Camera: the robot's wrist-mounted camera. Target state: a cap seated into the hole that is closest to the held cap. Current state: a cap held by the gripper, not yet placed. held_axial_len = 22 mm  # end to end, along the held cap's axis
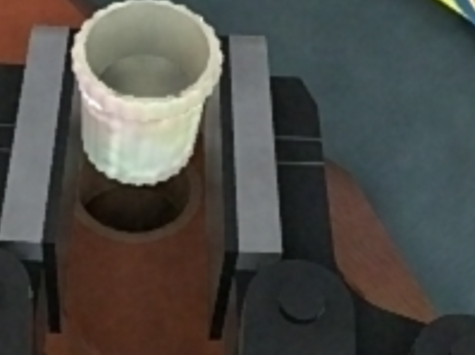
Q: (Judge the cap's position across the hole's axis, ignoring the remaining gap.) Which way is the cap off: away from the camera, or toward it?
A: toward
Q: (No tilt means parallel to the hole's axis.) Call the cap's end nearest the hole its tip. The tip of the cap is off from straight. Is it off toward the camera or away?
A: away
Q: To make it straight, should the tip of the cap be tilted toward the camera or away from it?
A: The tip should be tilted 3° toward the camera.
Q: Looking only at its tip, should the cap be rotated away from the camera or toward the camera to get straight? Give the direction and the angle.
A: Toward the camera, 3°
